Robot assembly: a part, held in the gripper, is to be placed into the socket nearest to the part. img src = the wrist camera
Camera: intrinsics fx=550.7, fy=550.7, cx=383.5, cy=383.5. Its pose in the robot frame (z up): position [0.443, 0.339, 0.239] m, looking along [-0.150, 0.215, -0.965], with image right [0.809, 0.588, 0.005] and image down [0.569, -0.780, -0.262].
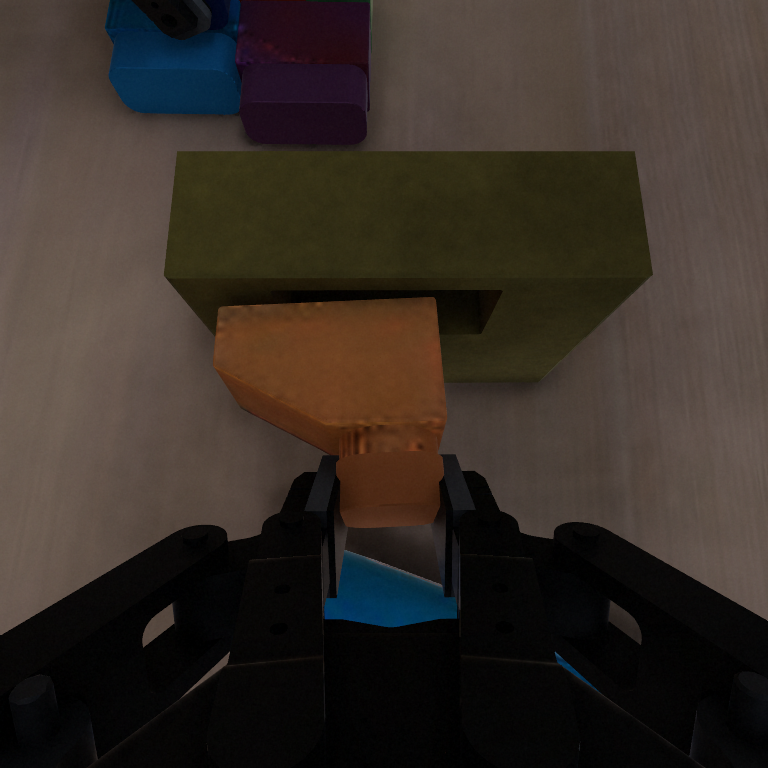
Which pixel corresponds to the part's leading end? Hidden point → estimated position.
x=332, y=328
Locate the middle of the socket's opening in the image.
x=386, y=314
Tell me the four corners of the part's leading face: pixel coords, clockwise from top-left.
x=217, y=304, x=435, y=295, x=428, y=349, x=244, y=357
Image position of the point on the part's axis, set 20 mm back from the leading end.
x=332, y=388
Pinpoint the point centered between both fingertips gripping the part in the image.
x=389, y=496
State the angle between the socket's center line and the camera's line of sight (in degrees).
68
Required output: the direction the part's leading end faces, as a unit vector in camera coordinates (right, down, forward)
[-0.05, -0.91, 0.42]
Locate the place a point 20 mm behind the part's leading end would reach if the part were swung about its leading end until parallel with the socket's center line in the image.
x=330, y=392
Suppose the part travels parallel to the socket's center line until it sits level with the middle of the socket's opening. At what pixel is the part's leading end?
x=332, y=313
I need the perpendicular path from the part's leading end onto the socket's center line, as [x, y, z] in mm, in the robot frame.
[13.3, 9.8, -0.8]
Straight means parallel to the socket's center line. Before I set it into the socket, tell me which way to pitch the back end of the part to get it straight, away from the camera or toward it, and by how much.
Away from the camera by 10°
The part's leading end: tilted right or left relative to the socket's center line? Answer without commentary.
left
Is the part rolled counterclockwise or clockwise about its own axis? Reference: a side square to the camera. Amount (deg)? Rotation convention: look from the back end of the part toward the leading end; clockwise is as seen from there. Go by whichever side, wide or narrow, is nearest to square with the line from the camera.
5° counterclockwise
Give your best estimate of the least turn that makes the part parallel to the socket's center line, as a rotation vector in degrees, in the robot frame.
[8, 6, -2]
